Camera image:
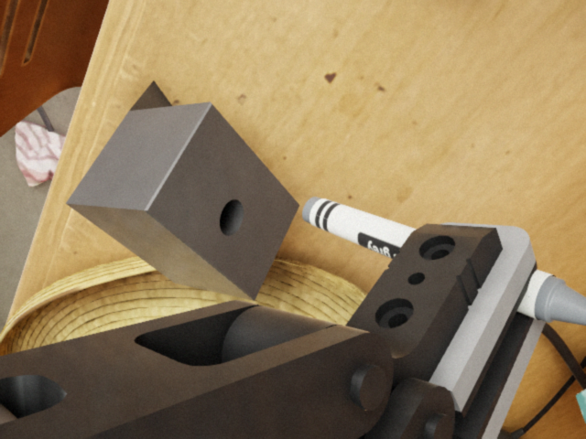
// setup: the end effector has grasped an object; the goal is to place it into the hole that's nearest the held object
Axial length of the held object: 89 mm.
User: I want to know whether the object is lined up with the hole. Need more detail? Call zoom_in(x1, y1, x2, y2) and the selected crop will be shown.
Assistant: zoom_in(200, 60, 510, 370)
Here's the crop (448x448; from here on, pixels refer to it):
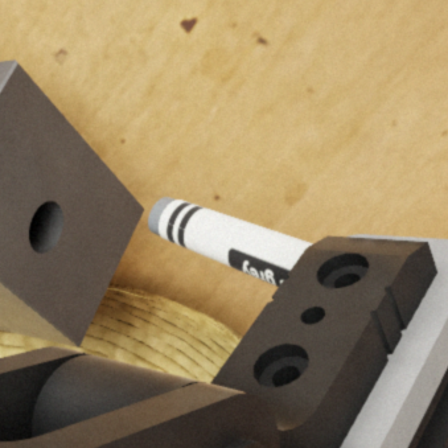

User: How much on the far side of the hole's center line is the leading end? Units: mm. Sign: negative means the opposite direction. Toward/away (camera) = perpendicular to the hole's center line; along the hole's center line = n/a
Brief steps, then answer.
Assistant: Leading end at x=159, y=214, hole at x=46, y=227
Gap along the axis ≈ 27.4 mm
Pushed straight in, it lands at x=64, y=208
Its miss has a component of 16.9 px to the far side
Scale that way ≈ 3.17 px/mm
Offset = 16.9 / 3.17 = 5.3 mm
So: +5.3

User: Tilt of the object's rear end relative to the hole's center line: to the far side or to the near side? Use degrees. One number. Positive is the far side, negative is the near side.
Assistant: -17

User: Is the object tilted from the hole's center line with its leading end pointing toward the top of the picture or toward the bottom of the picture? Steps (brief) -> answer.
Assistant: Leading end at x=159, y=214
30 mm back along its center line: x=254, y=249
If it were straight, that would be at x=290, y=223
The difference has a component of 29.2 px toward the bottom of the picture
At about 5.63 px/mm, that's 29.2 / 5.63 = 5.2 mm
Its rear end leans asin(5.2 / 30) = 10° that way, so its leading end points toward the top of the picture
So: up

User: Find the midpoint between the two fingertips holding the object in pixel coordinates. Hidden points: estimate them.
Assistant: x=400, y=324

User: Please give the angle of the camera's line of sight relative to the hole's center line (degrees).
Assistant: 44

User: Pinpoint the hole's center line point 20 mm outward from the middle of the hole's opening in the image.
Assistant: x=114, y=233
